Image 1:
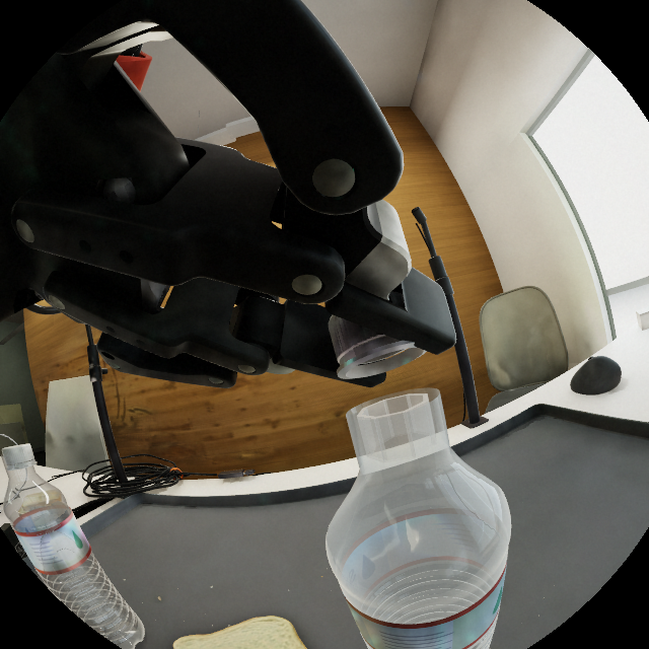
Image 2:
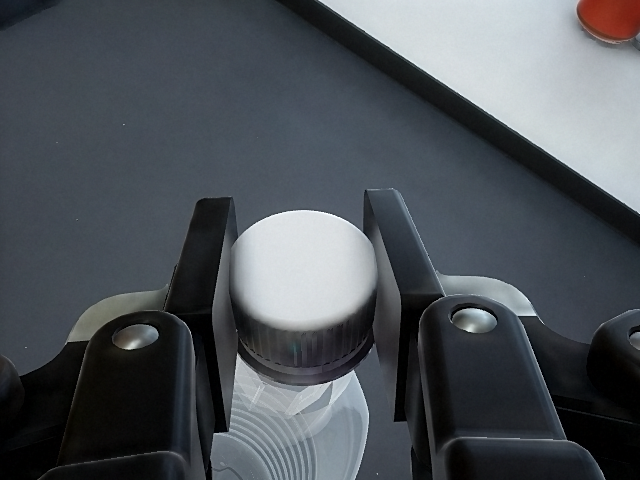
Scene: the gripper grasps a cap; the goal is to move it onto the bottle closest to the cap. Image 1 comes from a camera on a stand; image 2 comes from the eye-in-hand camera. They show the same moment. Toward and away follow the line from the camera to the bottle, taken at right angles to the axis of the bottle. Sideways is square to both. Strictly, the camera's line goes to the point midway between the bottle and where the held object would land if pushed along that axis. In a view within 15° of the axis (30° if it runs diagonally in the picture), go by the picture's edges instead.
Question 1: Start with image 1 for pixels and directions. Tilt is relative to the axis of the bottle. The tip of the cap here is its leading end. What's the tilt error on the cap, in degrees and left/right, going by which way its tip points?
3° right
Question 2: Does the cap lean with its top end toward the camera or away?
away
